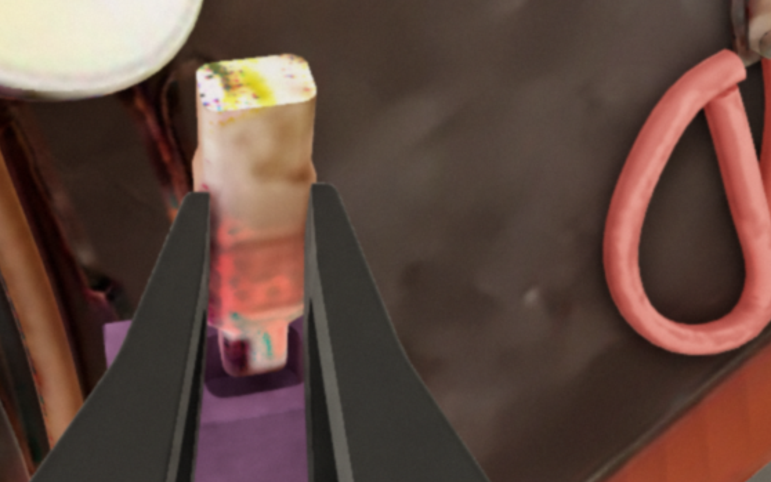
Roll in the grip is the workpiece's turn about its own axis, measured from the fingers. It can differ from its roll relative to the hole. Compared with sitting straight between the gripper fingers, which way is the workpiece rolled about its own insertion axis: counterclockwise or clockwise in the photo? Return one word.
counterclockwise
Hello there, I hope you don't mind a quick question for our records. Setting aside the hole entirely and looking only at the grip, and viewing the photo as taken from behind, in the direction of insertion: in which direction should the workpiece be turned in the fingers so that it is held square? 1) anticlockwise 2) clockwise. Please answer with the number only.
2
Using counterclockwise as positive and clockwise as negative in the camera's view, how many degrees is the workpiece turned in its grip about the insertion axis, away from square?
+11°
